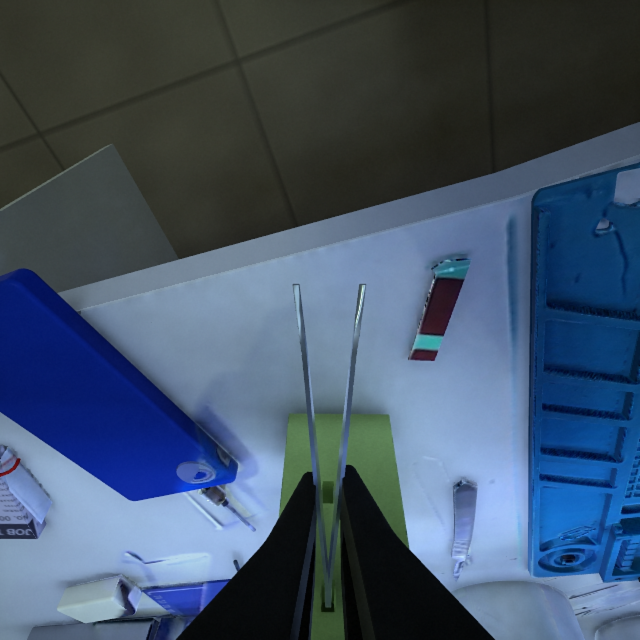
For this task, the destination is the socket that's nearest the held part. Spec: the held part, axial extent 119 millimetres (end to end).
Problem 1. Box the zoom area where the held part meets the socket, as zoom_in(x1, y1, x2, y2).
zoom_in(260, 520, 380, 640)
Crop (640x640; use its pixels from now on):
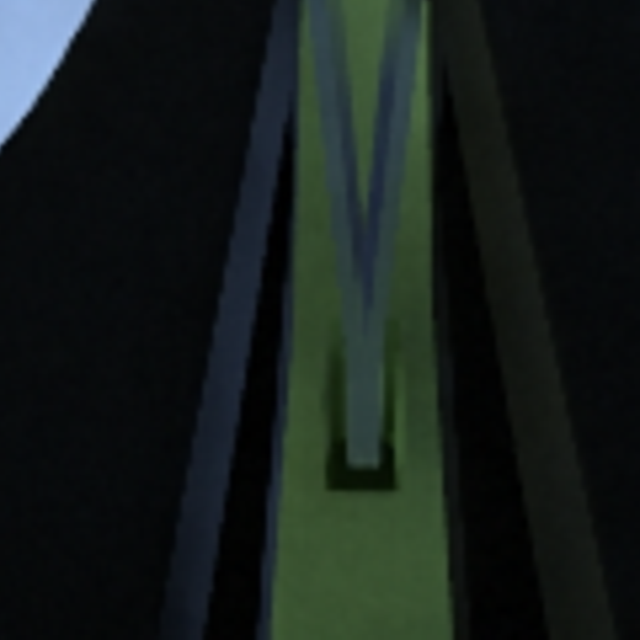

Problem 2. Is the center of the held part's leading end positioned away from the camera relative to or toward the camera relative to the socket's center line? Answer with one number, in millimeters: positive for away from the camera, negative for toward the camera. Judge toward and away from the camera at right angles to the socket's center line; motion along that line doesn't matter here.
-2

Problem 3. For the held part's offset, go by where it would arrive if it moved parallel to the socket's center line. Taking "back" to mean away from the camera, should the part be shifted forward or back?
back

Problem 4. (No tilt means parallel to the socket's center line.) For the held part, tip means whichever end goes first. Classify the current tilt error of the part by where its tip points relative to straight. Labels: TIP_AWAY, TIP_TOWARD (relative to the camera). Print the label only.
TIP_TOWARD

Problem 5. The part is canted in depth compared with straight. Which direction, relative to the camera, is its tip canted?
Toward the camera

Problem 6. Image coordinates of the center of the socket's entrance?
(363, 402)

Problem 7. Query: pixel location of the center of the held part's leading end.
(363, 425)

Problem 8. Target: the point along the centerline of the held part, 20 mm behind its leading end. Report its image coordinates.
(363, 263)

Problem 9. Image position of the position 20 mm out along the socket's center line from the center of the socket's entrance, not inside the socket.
(366, 271)

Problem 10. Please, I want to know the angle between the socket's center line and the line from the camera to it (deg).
18.6 degrees

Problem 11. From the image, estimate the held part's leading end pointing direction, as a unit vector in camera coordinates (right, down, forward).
[0.01, 0.84, 0.54]

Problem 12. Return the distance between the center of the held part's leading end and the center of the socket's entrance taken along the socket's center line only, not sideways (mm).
1 mm

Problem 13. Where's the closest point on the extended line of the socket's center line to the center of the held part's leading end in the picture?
(364, 396)

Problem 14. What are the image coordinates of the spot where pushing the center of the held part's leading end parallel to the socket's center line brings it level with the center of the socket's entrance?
(363, 430)

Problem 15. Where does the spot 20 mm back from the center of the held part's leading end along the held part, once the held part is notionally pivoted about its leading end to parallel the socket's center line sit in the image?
(366, 295)
